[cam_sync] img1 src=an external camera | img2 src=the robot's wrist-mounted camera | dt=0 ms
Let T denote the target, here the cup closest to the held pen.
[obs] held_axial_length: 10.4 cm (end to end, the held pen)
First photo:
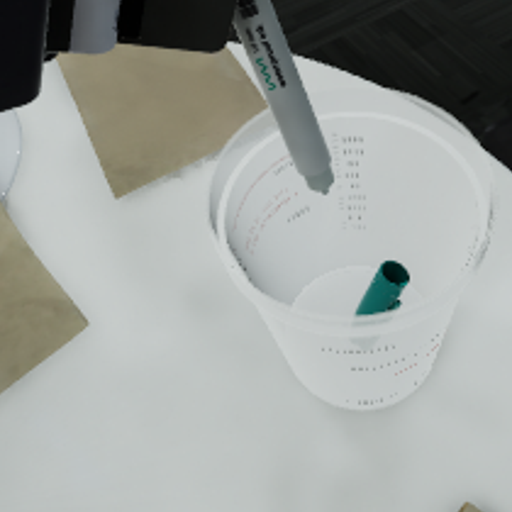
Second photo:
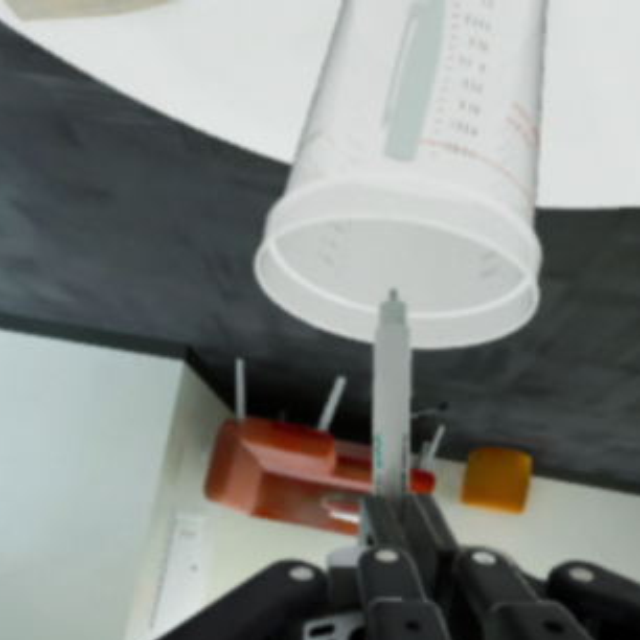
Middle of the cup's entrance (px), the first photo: (346, 185)
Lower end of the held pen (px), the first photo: (326, 193)
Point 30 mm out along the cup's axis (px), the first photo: (340, 123)
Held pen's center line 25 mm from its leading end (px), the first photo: (304, 140)
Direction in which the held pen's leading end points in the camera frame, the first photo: [0.32, 0.70, 0.64]
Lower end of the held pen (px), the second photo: (393, 289)
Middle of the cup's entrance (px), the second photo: (390, 296)
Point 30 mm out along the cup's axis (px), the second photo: (374, 382)
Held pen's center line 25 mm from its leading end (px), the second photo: (392, 359)
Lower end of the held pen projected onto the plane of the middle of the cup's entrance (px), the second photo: (393, 287)
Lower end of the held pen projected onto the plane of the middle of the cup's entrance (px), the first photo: (326, 194)
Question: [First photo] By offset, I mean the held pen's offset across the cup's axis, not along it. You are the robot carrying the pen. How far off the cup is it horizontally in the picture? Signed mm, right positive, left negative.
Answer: -6.8 mm
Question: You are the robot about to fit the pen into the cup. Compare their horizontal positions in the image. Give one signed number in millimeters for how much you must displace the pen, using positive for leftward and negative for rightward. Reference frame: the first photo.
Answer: -6.8 mm
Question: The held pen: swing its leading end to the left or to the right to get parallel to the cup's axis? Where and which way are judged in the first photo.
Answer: Left
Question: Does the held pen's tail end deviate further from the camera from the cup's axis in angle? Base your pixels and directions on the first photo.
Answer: Yes
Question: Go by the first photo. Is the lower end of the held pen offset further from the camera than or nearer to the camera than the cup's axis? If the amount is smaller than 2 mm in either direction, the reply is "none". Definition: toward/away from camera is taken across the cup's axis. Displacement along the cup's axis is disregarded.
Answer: Nearer
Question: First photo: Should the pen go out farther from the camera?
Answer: Yes
